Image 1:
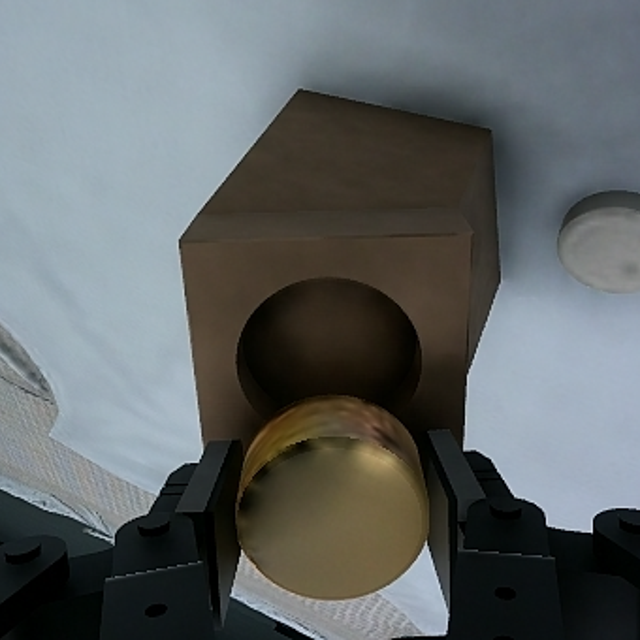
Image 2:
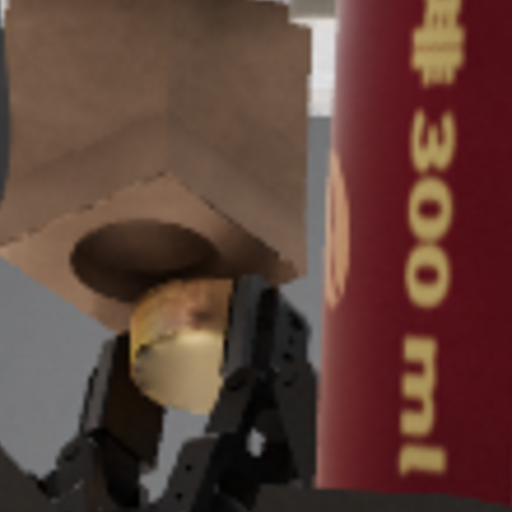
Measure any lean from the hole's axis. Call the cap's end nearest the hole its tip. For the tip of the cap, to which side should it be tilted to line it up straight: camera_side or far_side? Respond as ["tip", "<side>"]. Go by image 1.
["tip", "camera_side"]
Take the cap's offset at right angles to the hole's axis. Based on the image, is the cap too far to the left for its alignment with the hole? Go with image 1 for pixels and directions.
No
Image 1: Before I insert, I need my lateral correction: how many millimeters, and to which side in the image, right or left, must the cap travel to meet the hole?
0.8 mm, left
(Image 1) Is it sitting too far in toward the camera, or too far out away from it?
Too far out away from it
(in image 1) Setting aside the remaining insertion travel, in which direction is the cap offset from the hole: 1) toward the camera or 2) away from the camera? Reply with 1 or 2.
2
